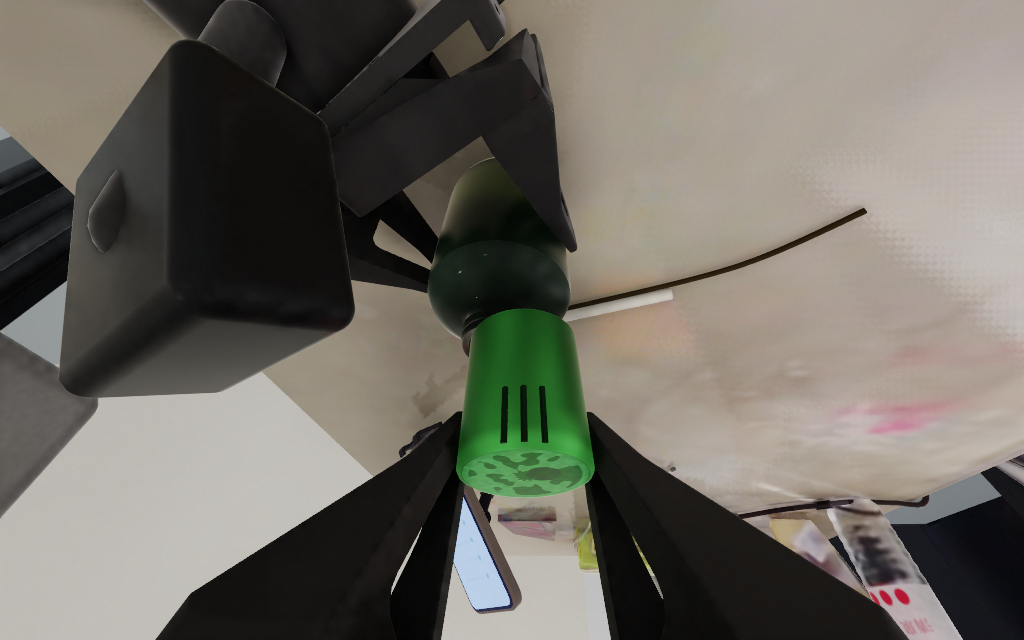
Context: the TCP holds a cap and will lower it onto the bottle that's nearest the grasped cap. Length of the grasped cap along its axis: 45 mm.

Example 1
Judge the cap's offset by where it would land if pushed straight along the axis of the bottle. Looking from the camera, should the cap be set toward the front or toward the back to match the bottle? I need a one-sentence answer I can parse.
It should be set toward the back.
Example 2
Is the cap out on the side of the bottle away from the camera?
No
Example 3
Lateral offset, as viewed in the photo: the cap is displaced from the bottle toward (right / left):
Right
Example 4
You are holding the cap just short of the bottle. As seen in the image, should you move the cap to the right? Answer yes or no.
No
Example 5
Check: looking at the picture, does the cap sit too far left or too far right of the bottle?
Too far right
